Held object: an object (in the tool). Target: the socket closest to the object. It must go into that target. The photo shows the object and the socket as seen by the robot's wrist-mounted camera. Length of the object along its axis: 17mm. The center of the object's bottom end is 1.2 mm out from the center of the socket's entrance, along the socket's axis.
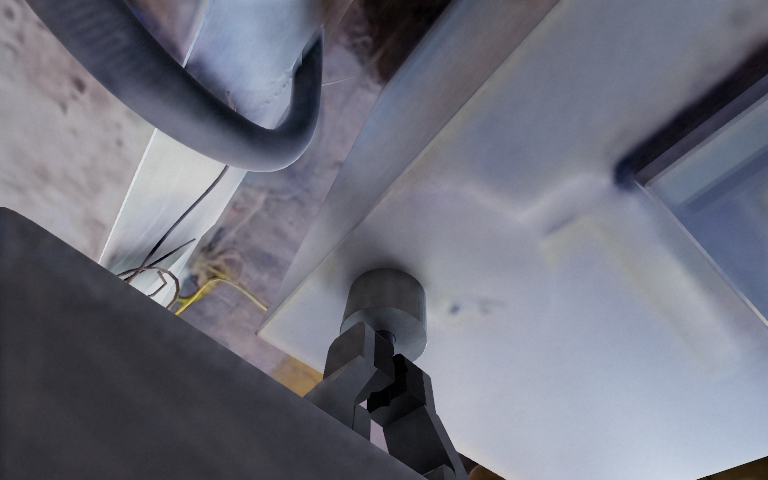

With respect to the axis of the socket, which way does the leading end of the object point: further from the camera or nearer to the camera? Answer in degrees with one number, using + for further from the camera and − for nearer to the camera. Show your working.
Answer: If it were straight, the object would be seen about 47° from end-on
It's seen about 46° from end-on
Its rear end leans 47 - 46 = 1° nearer to the camera, so its leading end points further from the camera
So: 1
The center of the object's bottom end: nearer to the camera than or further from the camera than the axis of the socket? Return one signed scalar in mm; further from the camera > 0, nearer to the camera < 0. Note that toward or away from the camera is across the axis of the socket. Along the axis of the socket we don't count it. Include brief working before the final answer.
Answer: Leading end at [383, 338], socket at [383, 339]
Gap along the axis ≈ 1.2 mm
Pushed straight in, it lands at [384, 336]
Its miss has a component of 3.2 px nearer to the camera
Scale that way ≈ 1.86 px/mm
Offset = 3.2 / 1.86 = 1.7 mm
So: -1.7
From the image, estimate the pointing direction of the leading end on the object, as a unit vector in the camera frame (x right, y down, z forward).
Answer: [0.04, -0.50, 0.87]
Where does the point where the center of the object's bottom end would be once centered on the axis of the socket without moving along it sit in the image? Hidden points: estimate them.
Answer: [382, 341]
